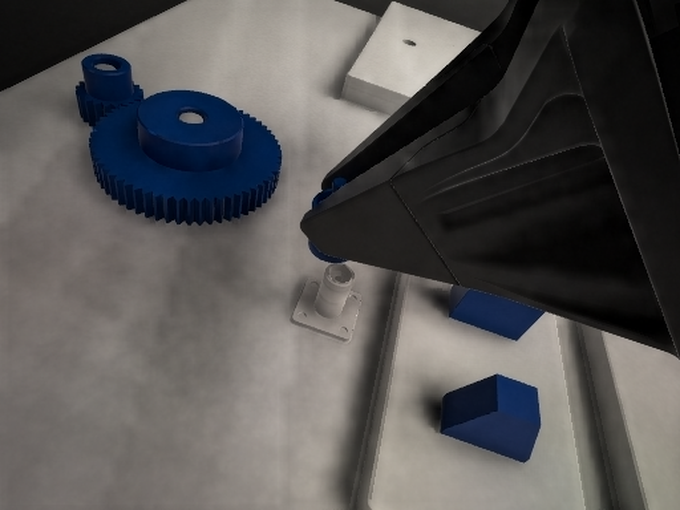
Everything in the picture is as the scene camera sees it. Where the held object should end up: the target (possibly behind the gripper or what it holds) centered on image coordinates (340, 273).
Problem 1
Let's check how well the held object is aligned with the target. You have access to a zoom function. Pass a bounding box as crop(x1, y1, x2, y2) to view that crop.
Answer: crop(250, 200, 400, 350)
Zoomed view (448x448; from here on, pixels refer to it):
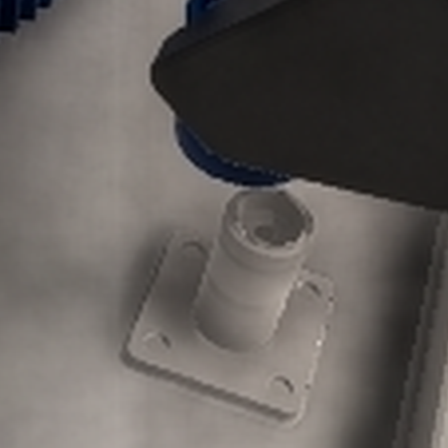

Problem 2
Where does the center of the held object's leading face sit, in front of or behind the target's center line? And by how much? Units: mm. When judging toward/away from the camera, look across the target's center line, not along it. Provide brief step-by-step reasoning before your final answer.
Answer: Lower end at (252, 132), target at (271, 217)
Gap along the axis ≈ 3.4 mm
Pushed straight on, it lands at (244, 157)
Its miss has a component of 47.8 px away from the viewer
Scale that way ≈ 7.8 px/mm
Offset = 47.8 / 7.8 = 6.1 mm
Answer: Behind, 6.1 mm

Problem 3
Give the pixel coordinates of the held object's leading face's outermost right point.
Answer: (327, 150)

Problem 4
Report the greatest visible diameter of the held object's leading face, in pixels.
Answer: 155 px

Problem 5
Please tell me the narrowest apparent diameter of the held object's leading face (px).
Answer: 111 px

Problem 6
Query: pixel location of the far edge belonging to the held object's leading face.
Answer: (270, 81)

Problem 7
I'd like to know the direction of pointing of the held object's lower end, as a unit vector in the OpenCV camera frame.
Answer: [-0.08, 0.68, 0.73]

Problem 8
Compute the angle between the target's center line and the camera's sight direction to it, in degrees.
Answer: 43°
